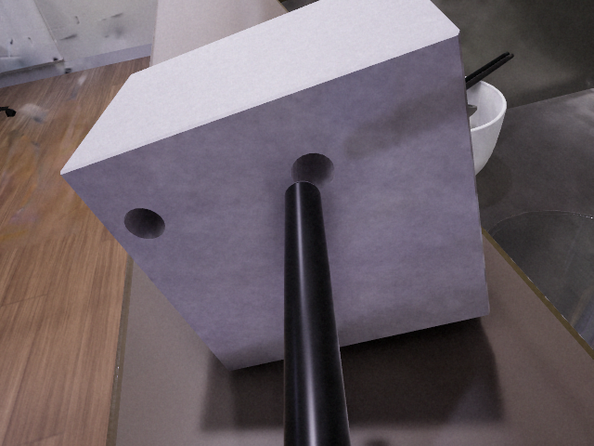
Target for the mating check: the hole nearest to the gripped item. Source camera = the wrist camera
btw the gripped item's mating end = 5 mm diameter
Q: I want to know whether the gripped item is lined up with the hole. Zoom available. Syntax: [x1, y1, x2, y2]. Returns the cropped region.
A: [170, 160, 430, 420]
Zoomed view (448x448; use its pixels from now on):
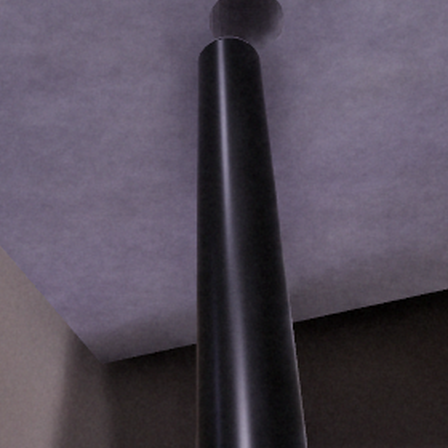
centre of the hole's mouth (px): [246, 21]
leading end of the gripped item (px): [228, 55]
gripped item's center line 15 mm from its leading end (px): [237, 215]
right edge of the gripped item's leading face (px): [259, 53]
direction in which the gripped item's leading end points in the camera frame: [-0.03, -0.68, 0.74]
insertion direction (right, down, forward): [-0.02, -0.64, 0.76]
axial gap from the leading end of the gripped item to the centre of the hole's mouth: 4.4 mm
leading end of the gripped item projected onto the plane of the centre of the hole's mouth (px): [226, 21]
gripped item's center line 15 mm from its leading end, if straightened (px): [234, 207]
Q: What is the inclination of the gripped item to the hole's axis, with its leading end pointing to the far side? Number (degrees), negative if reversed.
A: -3
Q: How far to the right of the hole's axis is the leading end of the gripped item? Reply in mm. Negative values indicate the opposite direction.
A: -1.6
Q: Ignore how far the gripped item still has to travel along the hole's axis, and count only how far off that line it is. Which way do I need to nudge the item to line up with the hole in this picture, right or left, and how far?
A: Right, 1.6 mm
